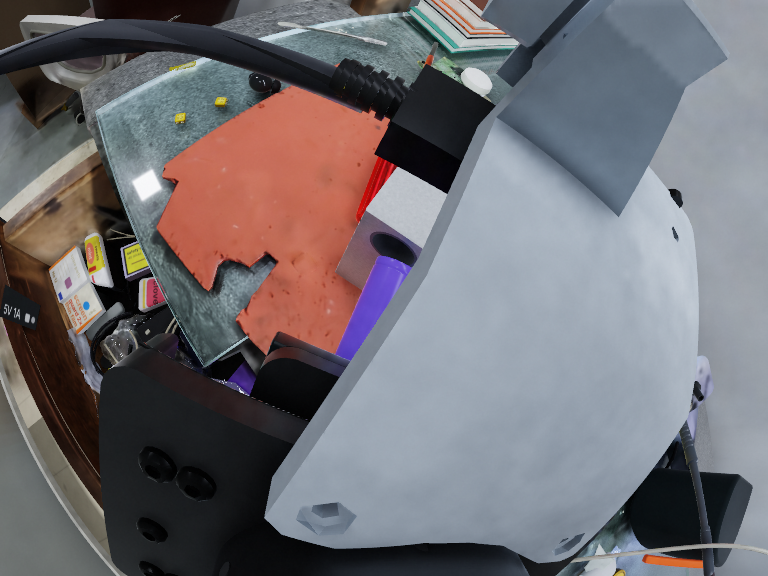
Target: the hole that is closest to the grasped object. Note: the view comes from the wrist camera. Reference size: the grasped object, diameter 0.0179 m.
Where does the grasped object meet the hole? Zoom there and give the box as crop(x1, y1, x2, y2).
crop(310, 200, 490, 380)
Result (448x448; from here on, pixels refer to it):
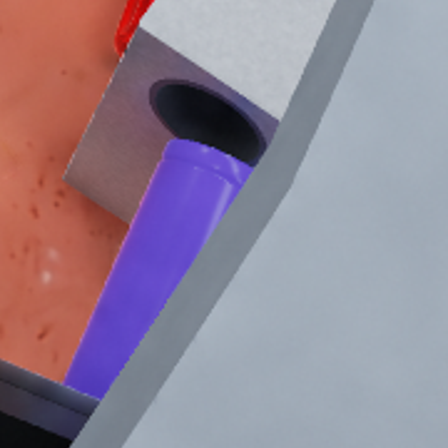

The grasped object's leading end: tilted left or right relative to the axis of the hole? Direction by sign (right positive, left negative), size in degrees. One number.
-8

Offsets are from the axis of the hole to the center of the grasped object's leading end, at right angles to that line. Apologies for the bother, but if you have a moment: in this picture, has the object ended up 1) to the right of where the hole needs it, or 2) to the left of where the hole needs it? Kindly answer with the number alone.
1

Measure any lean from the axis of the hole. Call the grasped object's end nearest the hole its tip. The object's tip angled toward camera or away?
toward

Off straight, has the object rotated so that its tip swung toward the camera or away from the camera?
Toward the camera

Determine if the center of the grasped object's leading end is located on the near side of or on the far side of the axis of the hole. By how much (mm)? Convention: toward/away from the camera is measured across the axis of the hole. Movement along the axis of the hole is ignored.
far side, 3.8 mm

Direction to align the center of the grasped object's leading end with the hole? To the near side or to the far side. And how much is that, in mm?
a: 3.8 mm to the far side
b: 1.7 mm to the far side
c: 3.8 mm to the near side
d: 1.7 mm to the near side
c
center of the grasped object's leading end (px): (216, 158)
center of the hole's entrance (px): (206, 124)
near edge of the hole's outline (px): (221, 99)
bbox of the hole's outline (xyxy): [155, 84, 260, 162]
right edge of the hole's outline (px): (257, 156)
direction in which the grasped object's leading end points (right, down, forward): [0.39, -0.91, 0.15]
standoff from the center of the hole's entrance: 2.7 mm
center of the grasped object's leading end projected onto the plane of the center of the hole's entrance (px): (224, 146)
